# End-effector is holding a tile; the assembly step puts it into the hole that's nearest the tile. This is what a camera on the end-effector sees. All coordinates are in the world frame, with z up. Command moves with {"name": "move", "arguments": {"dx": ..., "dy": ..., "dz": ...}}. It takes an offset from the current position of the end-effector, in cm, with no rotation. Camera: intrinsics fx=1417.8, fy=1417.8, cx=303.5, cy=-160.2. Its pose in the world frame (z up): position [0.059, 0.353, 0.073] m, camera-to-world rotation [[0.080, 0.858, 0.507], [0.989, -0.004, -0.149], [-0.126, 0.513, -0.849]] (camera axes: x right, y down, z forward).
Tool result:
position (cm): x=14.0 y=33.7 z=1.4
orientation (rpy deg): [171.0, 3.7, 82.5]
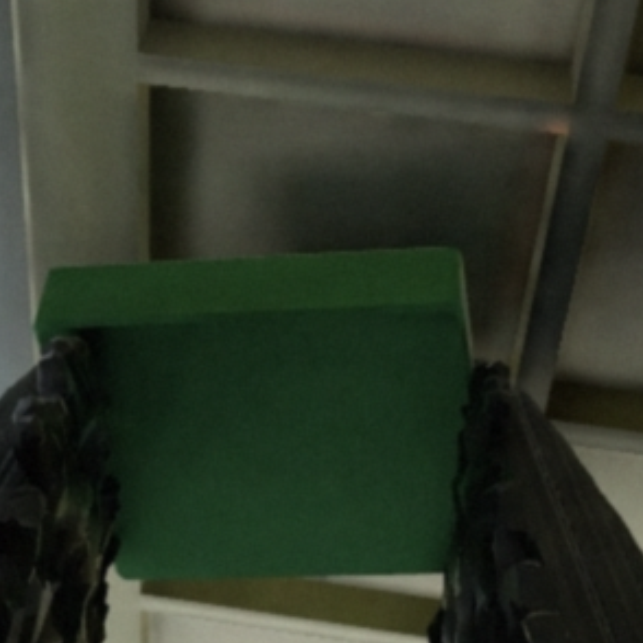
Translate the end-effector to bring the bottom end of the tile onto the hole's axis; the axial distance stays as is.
{"name": "move", "arguments": {"dx": -0.5, "dy": 0.3, "dz": 0.0}}
